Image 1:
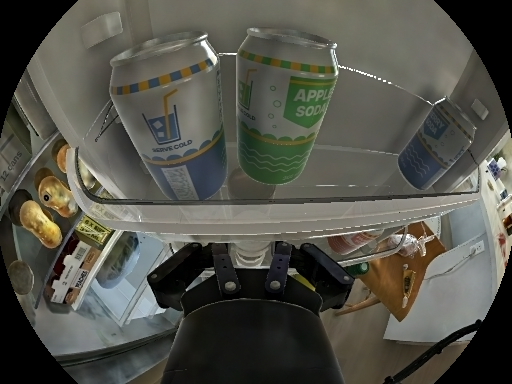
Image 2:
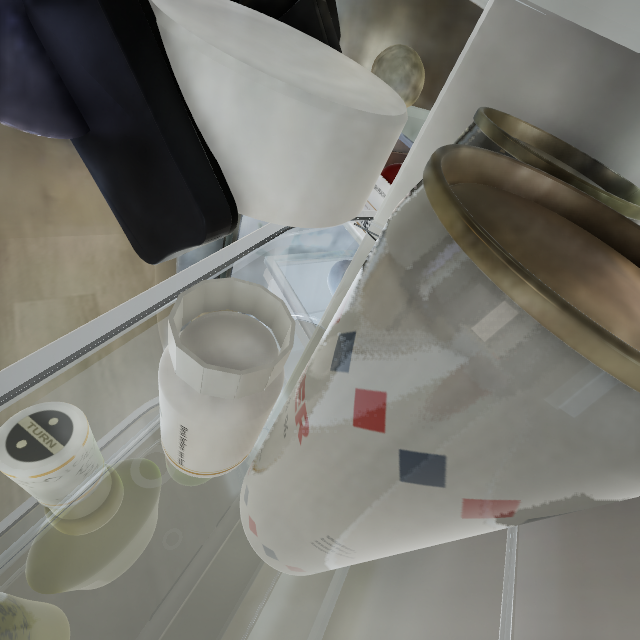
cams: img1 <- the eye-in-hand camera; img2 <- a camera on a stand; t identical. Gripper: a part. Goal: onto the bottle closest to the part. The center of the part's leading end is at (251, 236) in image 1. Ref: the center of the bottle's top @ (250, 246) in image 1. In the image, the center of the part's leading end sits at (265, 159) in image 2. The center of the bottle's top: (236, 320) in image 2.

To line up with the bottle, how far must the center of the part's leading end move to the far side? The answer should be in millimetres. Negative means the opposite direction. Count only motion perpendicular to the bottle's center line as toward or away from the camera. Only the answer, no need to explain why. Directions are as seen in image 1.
+2.6
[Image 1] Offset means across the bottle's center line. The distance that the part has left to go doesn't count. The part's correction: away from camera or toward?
Away from the camera.
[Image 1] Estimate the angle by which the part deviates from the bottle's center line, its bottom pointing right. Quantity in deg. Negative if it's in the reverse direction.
+1
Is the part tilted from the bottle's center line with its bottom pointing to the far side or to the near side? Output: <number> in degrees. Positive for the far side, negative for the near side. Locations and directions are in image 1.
-1
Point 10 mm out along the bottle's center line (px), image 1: (250, 244)
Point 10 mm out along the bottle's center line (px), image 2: (242, 298)
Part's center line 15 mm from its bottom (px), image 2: (286, 74)
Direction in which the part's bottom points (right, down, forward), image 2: [-0.35, 0.62, 0.70]
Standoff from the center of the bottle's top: 49.2 mm
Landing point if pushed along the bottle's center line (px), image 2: (231, 314)
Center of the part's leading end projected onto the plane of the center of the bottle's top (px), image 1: (250, 248)
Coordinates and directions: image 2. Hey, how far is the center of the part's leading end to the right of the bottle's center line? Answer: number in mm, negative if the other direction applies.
-1.9
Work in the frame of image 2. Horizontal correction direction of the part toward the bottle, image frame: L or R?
R
